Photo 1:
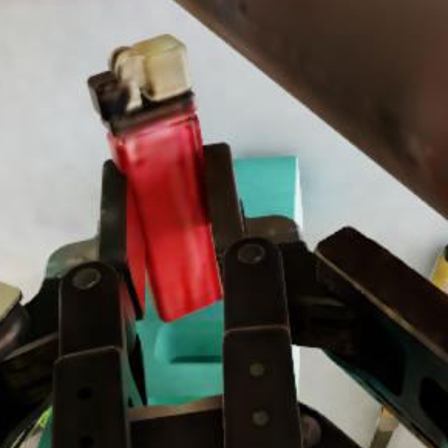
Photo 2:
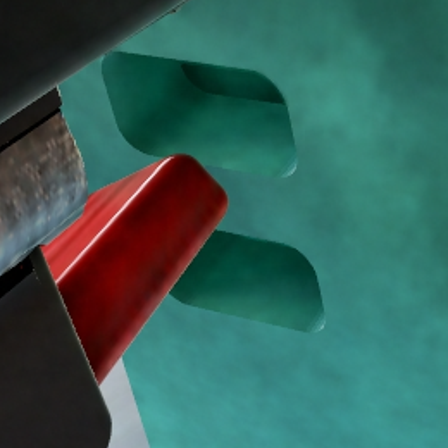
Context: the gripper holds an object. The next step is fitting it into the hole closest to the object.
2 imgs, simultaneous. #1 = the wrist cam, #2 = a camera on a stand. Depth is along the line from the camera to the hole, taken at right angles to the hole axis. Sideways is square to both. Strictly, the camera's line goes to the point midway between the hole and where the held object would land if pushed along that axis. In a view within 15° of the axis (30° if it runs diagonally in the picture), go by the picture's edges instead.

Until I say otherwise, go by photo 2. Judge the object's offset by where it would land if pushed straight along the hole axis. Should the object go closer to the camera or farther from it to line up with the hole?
Closer
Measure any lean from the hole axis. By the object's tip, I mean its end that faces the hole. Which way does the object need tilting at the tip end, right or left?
Right
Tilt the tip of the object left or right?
Right
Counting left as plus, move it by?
3.8 mm
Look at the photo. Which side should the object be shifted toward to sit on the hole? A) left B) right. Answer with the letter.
A
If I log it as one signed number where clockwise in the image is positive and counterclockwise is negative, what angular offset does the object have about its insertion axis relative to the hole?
-32°
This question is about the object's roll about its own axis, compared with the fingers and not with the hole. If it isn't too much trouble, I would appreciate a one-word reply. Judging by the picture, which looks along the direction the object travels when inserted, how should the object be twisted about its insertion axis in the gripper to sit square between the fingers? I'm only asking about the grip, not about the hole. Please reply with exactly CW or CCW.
CW
